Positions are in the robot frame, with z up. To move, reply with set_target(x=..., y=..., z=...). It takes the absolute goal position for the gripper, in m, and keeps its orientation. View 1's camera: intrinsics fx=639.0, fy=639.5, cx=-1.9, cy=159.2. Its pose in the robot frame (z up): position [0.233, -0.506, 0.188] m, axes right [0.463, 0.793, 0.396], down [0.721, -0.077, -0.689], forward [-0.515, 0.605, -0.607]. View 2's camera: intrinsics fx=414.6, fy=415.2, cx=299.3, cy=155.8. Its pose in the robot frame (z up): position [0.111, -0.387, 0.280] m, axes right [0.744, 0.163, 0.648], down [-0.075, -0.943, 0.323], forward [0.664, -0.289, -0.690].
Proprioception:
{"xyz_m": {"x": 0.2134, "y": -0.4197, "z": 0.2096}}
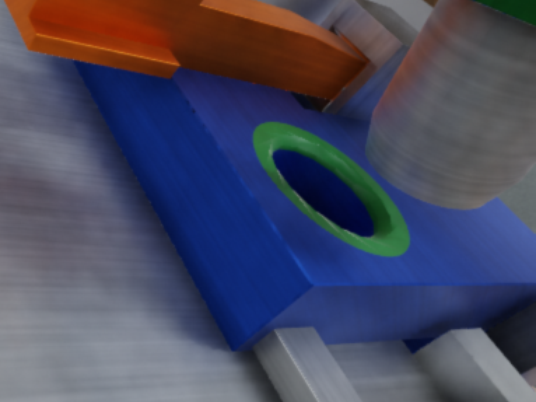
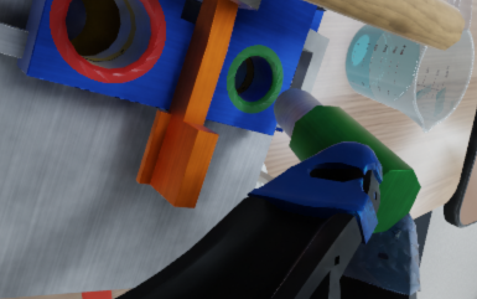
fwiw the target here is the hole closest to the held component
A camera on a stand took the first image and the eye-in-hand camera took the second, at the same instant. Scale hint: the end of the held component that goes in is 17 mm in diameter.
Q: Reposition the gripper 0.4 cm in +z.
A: set_target(x=0.2134, y=-0.4197, z=0.2136)

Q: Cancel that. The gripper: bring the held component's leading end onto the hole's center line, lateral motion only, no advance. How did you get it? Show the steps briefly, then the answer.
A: Now at {"x": 0.2134, "y": -0.4197, "z": 0.2096}
Move by {"x": -0.0084, "y": 0.0068, "z": 0.0000}
x: 0.2134 - 0.0084 = 0.2050
y: -0.4197 + 0.0068 = -0.4129
z: 0.2096 + 0.0000 = 0.2096
So: set_target(x=0.2050, y=-0.4129, z=0.2096)
